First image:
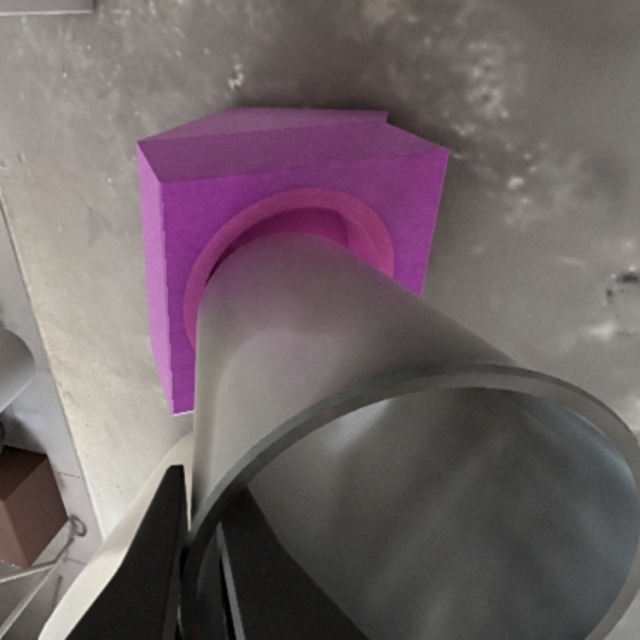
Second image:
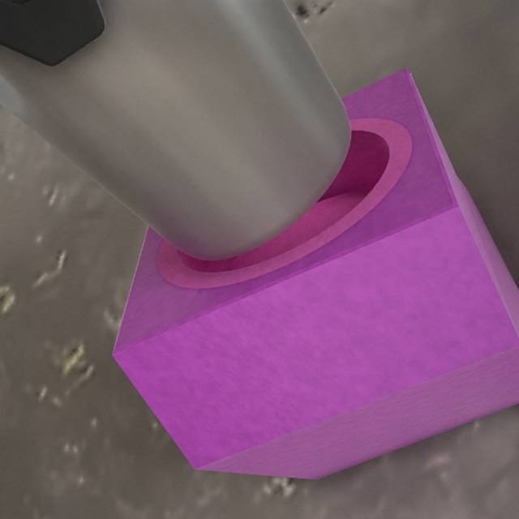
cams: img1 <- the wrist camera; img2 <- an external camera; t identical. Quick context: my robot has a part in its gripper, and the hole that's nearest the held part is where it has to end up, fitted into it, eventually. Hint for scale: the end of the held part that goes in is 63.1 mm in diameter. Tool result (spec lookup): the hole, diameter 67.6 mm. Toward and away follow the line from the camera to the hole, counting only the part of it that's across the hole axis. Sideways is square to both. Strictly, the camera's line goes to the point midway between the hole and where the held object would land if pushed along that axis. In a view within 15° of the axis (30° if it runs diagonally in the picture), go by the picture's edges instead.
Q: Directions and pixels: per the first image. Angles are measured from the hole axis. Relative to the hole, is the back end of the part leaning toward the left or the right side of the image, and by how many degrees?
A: Toward the left side, 4 degrees

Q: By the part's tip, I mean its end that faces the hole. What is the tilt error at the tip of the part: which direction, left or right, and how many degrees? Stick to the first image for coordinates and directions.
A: Right, 4°

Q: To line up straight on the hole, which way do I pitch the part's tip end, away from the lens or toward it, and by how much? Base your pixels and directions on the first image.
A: Toward the lens, 12°

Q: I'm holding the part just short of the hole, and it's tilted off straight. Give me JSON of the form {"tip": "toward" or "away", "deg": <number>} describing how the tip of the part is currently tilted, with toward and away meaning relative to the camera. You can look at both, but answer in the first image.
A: {"tip": "away", "deg": 12}

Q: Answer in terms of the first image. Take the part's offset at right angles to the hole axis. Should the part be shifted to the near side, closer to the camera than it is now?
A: No

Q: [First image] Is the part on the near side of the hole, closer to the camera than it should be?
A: Yes

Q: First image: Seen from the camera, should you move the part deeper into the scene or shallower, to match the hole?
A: Deeper

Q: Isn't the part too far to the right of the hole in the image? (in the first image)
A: No
